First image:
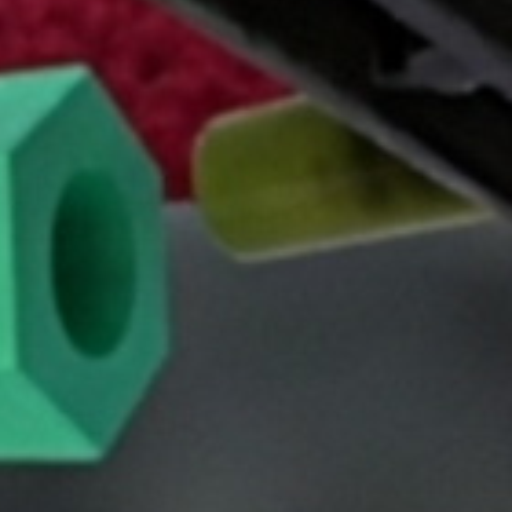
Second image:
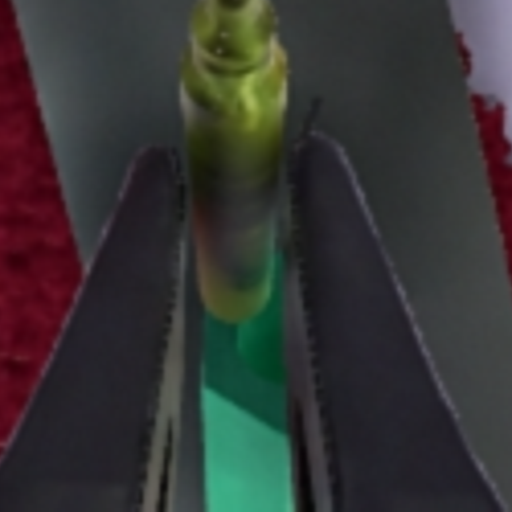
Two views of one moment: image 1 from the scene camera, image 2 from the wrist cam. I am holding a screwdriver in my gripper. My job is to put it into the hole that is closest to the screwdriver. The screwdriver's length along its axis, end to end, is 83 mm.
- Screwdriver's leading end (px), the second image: [235, 284]
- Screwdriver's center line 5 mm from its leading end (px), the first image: [310, 172]
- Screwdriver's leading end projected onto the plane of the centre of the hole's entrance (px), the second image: [236, 318]
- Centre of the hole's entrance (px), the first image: [95, 261]
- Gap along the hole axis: 6.2 mm
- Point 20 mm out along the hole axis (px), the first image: [467, 244]
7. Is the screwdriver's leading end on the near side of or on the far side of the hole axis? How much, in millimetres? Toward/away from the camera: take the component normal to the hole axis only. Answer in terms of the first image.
Far side, 4.7 mm
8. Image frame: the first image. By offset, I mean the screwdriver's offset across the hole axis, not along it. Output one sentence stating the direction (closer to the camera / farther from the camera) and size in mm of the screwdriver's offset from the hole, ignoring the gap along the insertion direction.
The screwdriver is 4.7 mm farther from the camera.
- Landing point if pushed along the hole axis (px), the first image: [129, 196]
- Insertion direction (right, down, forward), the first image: [-0.92, 0.01, 0.39]
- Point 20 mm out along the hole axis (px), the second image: [286, 220]
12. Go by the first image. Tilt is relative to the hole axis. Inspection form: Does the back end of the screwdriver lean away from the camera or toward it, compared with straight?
The back end leans 12° toward the camera.
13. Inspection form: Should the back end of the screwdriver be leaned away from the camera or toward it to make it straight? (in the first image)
The back end should be leaned 12° away from the camera.
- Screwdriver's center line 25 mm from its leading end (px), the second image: [234, 186]
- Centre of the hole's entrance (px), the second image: [283, 337]
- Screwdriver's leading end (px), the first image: [232, 189]
